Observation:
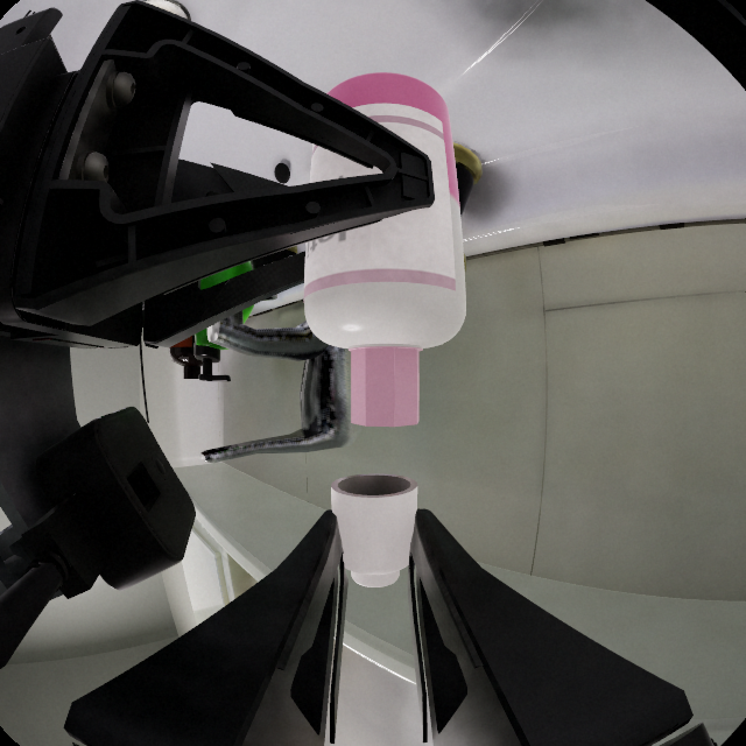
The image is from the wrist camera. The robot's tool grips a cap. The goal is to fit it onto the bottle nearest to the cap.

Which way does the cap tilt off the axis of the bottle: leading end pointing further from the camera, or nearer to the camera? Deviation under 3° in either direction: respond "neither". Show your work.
Leading end at (374, 484)
20 mm back along its center line: (375, 549)
If it were straight, that would be at (374, 548)
The difference has a component of 0.4 px nearer to the camera
At about 1.54 px/mm, that's 0.4 / 1.54 = 0.3 mm
Its back end leans asin(0.3 / 20) = 1° that way, so its leading end points further from the camera
Answer: neither
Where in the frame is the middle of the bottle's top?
(386, 422)
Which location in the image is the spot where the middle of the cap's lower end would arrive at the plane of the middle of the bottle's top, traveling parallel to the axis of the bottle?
(373, 422)
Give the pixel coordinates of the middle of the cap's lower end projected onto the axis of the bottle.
(386, 483)
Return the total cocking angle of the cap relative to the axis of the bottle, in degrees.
1
